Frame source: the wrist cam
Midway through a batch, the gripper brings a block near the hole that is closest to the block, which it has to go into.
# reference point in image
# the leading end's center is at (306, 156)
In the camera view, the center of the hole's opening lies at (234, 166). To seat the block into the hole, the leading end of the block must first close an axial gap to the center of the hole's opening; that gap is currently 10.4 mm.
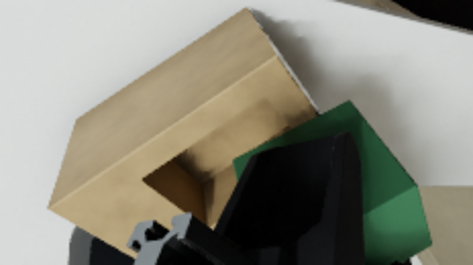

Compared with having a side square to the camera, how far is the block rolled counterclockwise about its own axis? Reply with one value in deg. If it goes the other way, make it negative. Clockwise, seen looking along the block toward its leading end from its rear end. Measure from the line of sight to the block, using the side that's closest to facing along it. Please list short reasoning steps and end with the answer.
Across its leading end, its midline runs from (249, 186) to (360, 128)
Square to the camera, that would run from (249, 186) to (360, 128)
So it's rolled about 0°
=> 0

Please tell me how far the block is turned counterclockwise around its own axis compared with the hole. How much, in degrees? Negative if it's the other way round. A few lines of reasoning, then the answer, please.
Across its leading end, its midline runs from (249, 186) to (360, 128)
Matched to the hole, that would run from (254, 192) to (357, 122)
So it's rolled about 9° clockwise
=> -9

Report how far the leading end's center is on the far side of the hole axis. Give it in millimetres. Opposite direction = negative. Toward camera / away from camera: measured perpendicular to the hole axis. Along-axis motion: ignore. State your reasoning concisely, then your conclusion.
Leading end at (306, 156), hole at (234, 166)
Gap along the axis ≈ 10.4 mm
Pushed straight in, it lands at (296, 137)
Its miss has a component of 4.2 px toward the camera
Scale that way ≈ 2.37 px/mm
Offset = 4.2 / 2.37 = 1.8 mm
=> -1.8

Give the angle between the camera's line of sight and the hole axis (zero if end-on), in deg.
40 degrees

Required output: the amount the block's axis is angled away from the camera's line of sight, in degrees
44 degrees
